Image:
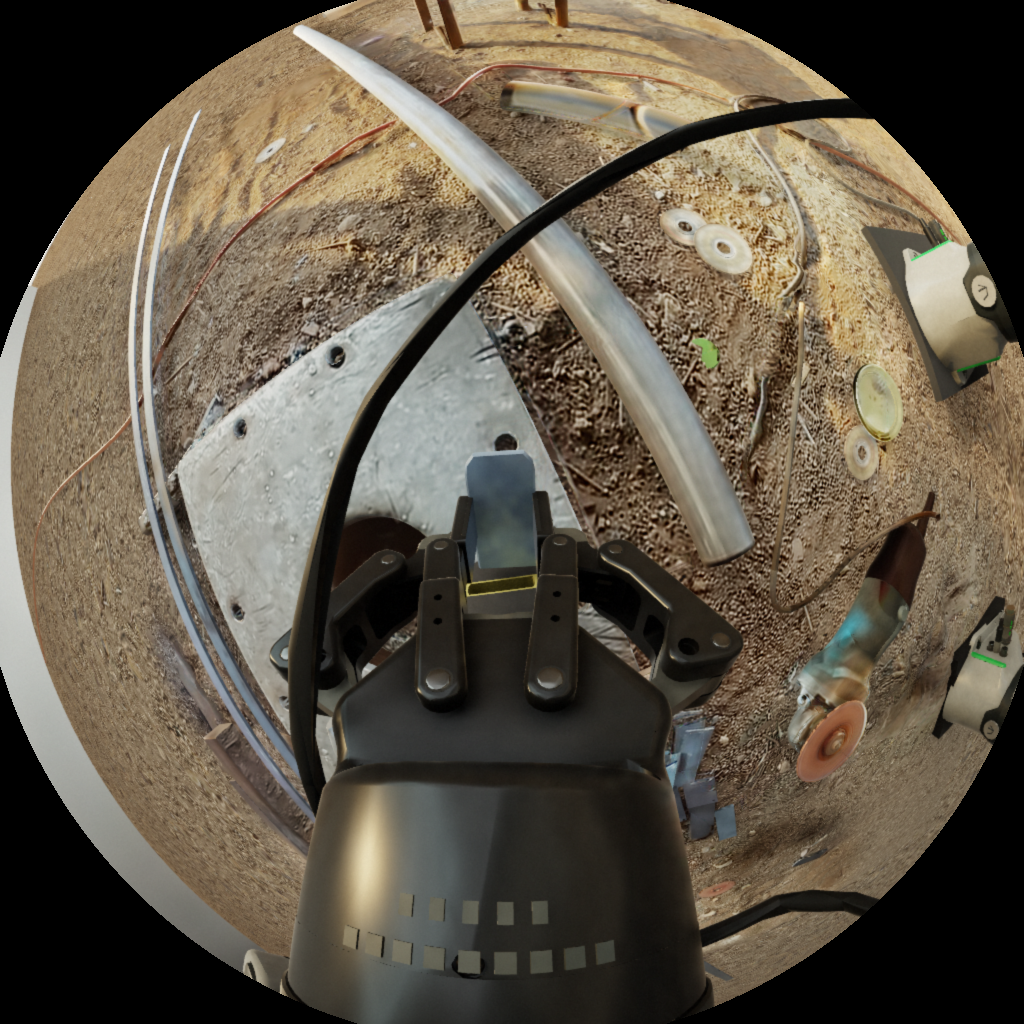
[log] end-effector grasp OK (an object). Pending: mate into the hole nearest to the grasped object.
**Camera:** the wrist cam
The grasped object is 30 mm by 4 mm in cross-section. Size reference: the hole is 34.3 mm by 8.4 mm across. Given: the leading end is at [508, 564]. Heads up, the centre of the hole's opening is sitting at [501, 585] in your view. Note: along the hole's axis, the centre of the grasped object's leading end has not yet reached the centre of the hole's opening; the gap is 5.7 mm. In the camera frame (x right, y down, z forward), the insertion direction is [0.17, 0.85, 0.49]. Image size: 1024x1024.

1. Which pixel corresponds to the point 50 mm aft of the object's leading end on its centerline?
[500, 480]
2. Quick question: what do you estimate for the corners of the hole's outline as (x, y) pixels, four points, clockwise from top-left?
[468, 584], [534, 575], [535, 586], [467, 595]
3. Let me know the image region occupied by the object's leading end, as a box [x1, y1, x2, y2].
[479, 560, 537, 568]
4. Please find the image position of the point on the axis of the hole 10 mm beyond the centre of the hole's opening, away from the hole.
[497, 570]
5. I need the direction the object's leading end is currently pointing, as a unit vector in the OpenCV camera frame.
[0.06, 0.82, 0.58]
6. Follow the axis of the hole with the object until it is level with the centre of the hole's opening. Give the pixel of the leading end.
[509, 573]
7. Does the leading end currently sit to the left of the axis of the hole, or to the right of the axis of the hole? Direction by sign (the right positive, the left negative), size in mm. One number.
5.9
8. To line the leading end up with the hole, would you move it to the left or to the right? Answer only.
Left
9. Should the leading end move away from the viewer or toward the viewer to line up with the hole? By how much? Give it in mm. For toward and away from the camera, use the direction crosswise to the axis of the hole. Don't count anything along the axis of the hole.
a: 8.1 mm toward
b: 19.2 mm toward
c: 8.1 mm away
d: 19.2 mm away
a
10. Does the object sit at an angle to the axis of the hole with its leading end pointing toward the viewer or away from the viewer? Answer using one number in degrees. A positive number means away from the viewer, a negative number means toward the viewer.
6
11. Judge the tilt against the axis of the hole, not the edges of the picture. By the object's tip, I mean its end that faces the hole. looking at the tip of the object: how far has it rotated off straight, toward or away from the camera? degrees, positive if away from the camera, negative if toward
+6°
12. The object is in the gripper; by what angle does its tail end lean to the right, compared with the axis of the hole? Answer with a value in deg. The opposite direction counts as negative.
5
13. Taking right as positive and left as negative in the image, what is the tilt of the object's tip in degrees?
-5°
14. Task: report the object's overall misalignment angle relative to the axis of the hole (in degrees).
8°
